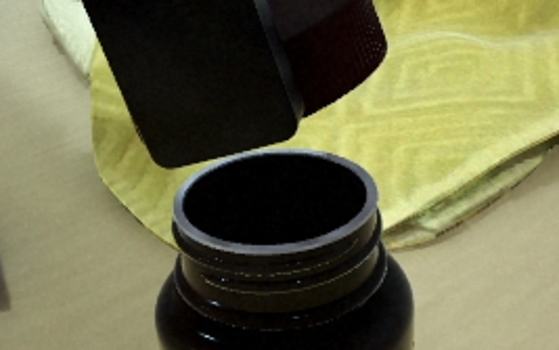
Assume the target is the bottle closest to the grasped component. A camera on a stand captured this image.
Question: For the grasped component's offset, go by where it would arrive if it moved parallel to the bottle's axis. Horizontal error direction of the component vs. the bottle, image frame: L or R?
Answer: L
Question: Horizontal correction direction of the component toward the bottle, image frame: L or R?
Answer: R
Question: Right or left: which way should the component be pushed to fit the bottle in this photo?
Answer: It should be pushed to the right.
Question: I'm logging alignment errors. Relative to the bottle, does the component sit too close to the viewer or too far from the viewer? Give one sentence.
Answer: It sits too close to the viewer.
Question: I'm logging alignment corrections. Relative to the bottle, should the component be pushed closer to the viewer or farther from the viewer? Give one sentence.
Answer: It should be pushed farther from the viewer.
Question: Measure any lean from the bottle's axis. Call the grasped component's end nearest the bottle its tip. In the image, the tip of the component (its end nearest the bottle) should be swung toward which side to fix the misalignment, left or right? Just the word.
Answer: left
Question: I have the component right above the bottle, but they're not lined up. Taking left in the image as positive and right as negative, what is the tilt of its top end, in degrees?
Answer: 16°
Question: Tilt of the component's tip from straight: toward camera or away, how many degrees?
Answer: Toward, 5°
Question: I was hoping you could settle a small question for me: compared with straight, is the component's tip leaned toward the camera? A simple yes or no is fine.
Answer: Yes
